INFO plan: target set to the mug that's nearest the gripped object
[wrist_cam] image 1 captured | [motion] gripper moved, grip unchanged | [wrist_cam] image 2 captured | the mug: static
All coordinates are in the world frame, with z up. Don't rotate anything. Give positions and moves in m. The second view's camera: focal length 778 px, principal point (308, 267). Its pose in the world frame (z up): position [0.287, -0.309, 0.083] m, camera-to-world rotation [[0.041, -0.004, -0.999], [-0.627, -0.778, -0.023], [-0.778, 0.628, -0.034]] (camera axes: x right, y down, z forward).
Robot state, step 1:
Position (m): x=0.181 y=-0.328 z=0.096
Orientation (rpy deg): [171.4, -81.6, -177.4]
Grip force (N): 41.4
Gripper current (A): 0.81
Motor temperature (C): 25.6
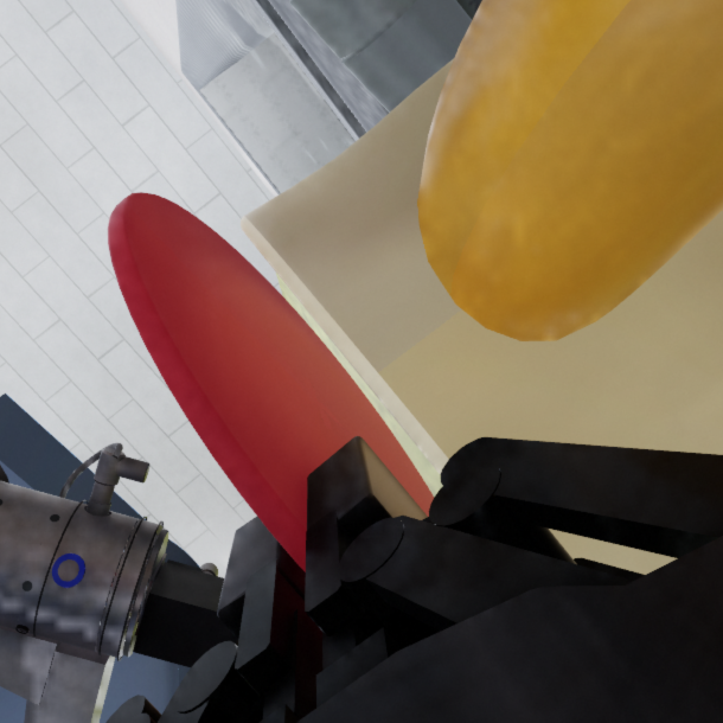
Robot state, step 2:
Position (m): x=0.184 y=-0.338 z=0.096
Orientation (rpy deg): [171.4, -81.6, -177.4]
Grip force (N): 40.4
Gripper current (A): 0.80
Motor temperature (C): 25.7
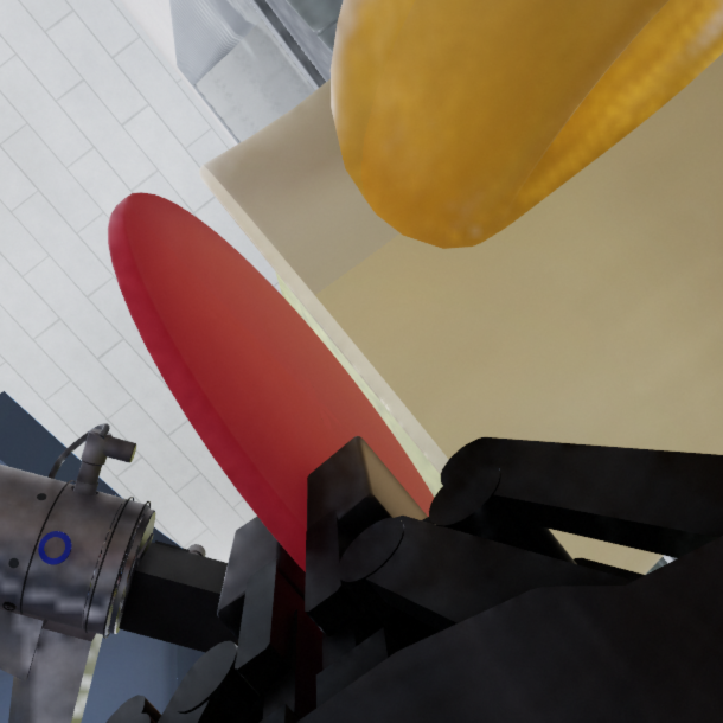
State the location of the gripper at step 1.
x=0.181 y=-0.328 z=0.096
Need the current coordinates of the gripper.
x=0.184 y=-0.338 z=0.096
